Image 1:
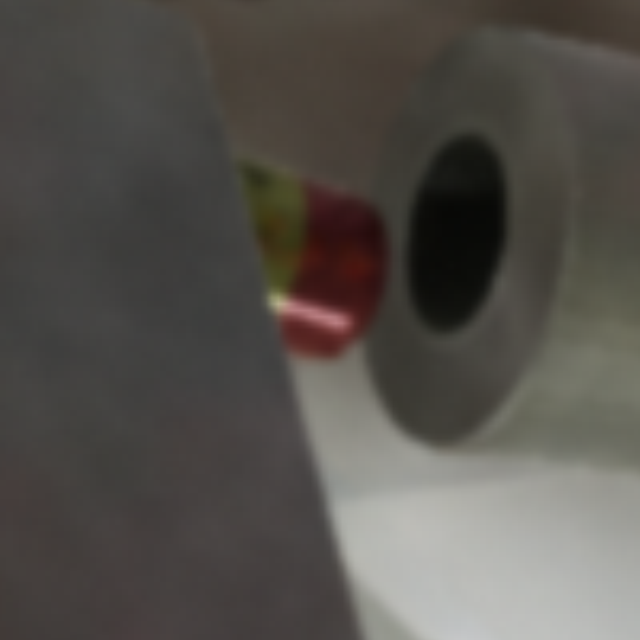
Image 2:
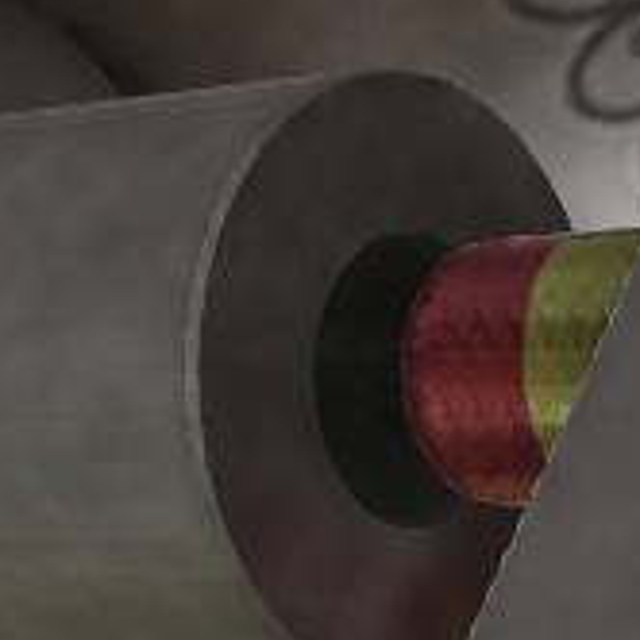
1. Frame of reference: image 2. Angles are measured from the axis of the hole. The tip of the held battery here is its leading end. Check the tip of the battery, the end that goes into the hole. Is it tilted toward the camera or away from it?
Toward the camera
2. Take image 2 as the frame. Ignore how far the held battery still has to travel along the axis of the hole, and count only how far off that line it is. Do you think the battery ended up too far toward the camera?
Yes
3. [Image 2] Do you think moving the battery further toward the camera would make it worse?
Yes
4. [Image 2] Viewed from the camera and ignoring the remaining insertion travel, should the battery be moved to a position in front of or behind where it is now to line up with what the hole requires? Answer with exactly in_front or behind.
behind
